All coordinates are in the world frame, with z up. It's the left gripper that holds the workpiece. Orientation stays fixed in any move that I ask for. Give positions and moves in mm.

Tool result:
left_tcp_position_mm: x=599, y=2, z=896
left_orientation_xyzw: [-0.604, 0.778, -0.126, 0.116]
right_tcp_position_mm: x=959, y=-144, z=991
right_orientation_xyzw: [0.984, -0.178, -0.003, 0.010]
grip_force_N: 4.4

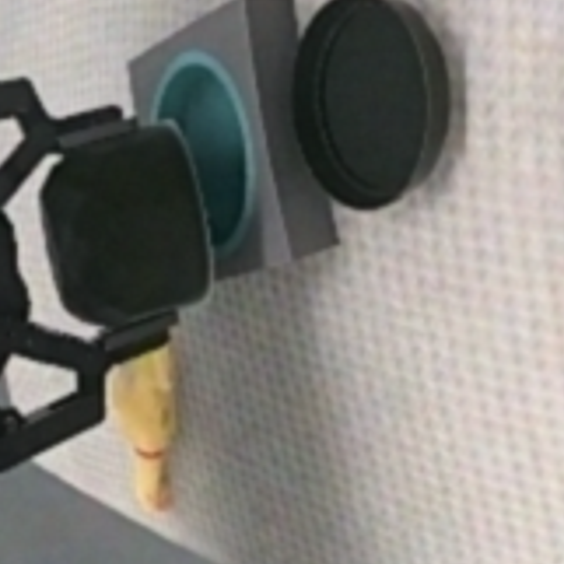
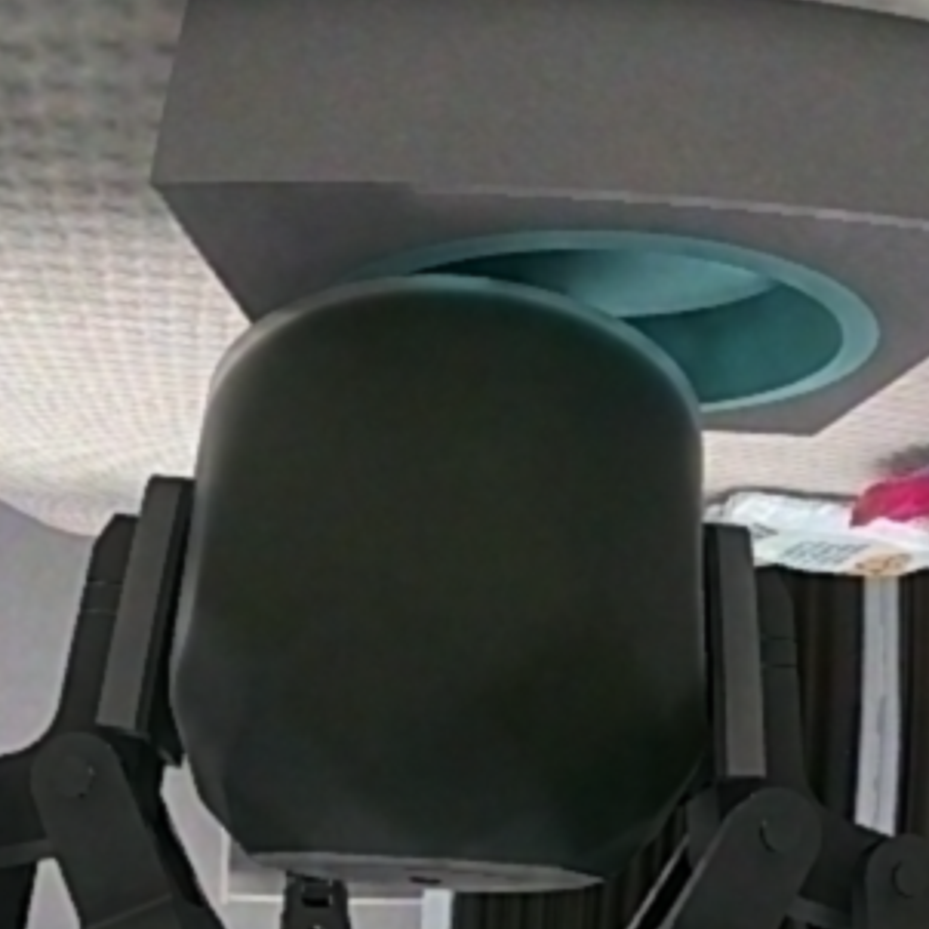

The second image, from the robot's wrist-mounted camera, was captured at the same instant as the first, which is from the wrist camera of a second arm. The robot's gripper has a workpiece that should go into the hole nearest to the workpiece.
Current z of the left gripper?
896 mm
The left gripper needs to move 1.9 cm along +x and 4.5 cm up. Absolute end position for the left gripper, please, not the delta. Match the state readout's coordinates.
x=618, y=2, z=941
